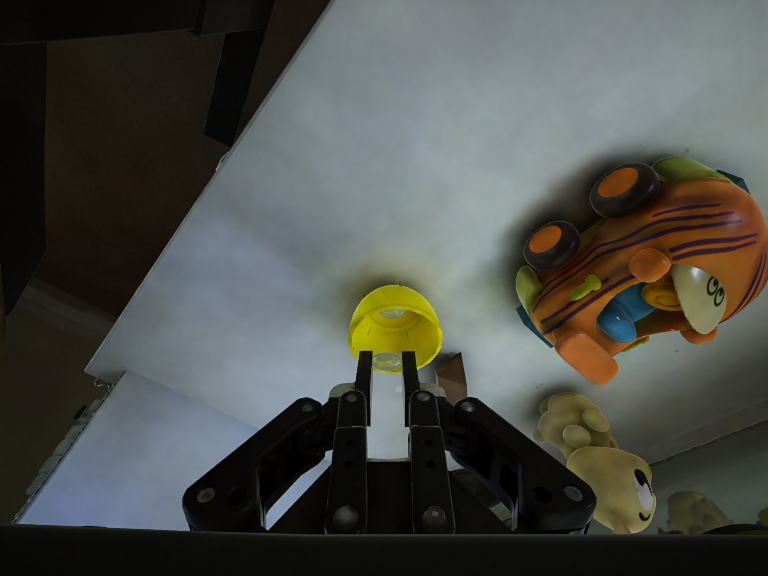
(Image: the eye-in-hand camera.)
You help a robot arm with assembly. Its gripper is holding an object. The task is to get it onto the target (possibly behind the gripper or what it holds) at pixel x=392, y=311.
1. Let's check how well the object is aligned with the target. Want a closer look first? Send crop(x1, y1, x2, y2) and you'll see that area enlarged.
crop(330, 280, 460, 410)
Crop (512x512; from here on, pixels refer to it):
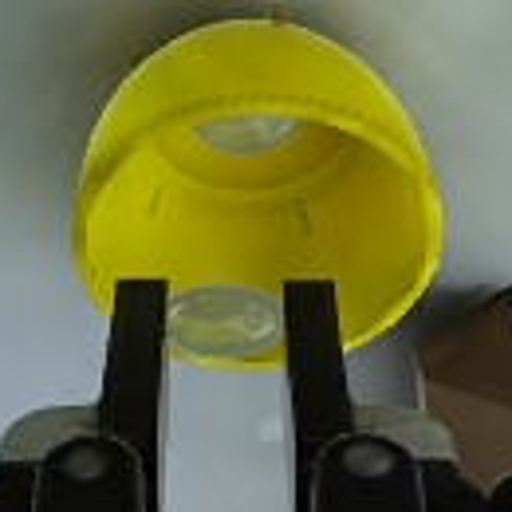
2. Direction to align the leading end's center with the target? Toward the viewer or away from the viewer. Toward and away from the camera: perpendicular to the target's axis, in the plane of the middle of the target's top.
Away
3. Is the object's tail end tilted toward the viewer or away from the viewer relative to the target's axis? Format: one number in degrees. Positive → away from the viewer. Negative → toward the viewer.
+25
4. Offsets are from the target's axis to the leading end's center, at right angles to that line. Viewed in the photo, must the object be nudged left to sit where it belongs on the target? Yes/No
No
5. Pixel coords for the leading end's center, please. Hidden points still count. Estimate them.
(221, 302)
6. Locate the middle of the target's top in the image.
(245, 125)
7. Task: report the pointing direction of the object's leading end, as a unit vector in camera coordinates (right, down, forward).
[-0.01, -0.87, 0.49]
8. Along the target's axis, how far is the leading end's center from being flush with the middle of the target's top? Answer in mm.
42.0 mm
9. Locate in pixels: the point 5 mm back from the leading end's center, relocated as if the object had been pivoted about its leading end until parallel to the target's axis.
(221, 328)
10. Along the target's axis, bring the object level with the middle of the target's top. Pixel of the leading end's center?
(215, 117)
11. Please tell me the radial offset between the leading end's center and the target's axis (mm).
5.2 mm
